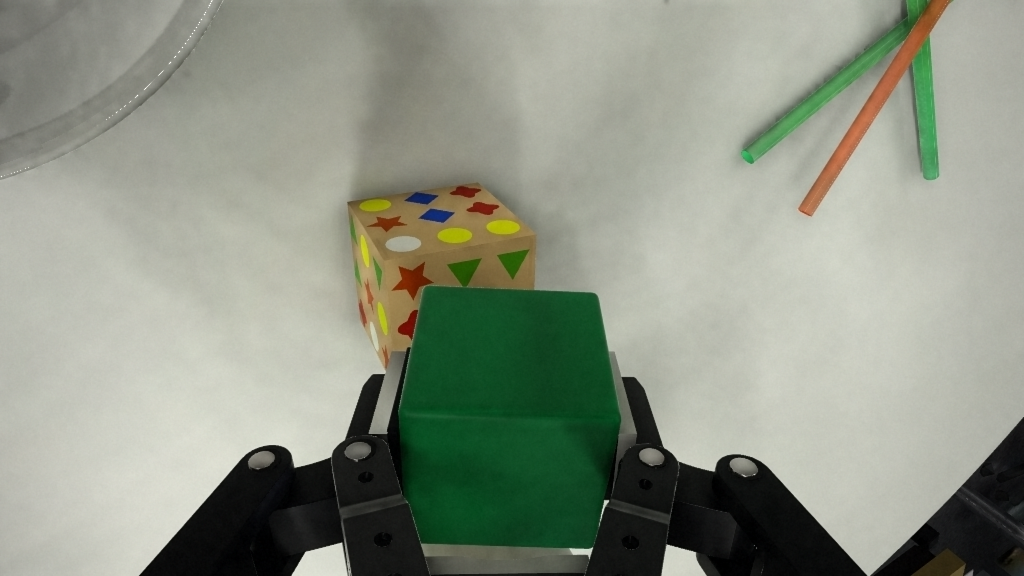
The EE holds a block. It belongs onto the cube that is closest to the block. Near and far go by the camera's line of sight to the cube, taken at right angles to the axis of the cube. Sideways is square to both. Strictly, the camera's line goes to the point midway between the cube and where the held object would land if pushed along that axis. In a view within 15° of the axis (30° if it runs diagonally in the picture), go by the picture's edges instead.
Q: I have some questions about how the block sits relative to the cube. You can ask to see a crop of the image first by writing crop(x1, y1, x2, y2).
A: crop(250, 80, 730, 560)
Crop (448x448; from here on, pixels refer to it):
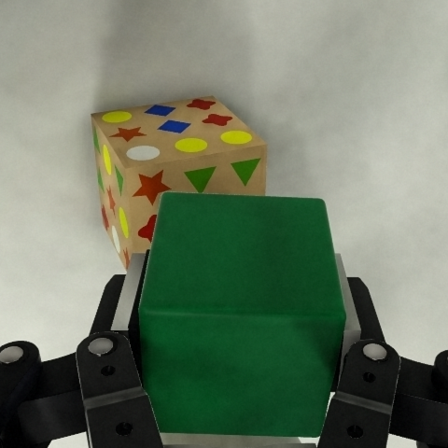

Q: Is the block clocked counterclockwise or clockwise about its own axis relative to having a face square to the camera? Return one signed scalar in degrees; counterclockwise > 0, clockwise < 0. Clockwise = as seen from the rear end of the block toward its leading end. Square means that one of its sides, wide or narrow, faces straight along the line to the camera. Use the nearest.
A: -2

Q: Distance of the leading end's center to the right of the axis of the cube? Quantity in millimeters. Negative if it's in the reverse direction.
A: +3.2

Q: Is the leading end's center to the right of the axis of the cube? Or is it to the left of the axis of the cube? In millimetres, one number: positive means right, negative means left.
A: +3.2

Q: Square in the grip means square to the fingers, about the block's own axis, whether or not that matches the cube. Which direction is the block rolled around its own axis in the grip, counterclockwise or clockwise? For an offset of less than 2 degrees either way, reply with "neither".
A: neither

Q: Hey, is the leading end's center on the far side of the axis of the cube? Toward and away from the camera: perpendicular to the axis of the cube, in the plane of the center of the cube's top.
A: No

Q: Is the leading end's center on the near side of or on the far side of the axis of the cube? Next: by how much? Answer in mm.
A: Near side, 4.5 mm

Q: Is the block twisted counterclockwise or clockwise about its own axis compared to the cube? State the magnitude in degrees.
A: Clockwise, 1 degree

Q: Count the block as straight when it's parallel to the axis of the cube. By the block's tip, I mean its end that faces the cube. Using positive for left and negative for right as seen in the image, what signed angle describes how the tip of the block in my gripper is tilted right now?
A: -24°

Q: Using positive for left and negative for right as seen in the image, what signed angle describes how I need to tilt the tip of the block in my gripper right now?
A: 24°
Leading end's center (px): (239, 254)
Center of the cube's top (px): (201, 220)
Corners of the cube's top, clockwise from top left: (125, 169), (269, 143), (264, 261), (136, 295)
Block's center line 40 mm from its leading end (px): (238, 351)
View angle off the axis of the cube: 38 degrees
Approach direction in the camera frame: [-0.42, -0.46, 0.78]
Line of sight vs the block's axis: 41 degrees
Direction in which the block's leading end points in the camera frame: [0.00, -0.57, 0.82]
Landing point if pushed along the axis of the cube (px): (202, 207)
